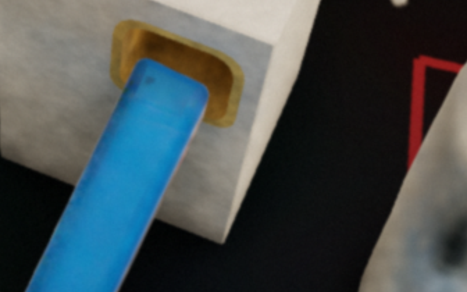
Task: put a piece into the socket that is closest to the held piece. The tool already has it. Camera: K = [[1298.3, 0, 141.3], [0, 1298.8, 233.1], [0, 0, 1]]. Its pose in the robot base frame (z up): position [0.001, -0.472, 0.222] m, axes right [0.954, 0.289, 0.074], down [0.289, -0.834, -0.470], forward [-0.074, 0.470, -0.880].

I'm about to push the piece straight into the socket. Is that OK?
Not yet. Swing the piece's rear end 5.3° closer to the camera, pivoting on its leading end. Roll it 3.7° counterclockwise, as seen from its rear end. Then guide it straight in.
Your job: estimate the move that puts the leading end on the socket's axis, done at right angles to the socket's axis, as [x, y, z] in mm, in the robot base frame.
[-0.2, 0.0, 0.1]
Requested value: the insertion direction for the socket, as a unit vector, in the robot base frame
[0.10, 0.99, 0.00]
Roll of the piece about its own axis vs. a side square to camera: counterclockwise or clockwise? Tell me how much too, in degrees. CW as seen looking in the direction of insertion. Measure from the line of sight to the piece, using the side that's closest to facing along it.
6.2° counterclockwise
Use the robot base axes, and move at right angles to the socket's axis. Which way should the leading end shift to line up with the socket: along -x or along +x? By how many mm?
0 mm
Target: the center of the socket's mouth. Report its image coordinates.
(175, 74)
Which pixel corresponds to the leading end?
(174, 80)
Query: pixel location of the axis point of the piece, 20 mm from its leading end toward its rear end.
(124, 181)
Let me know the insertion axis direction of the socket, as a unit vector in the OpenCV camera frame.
[0.38, -0.80, 0.46]
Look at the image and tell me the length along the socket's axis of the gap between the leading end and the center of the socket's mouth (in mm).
1
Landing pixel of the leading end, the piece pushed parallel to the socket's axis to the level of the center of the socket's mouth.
(176, 75)
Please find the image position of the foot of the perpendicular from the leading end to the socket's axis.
(172, 79)
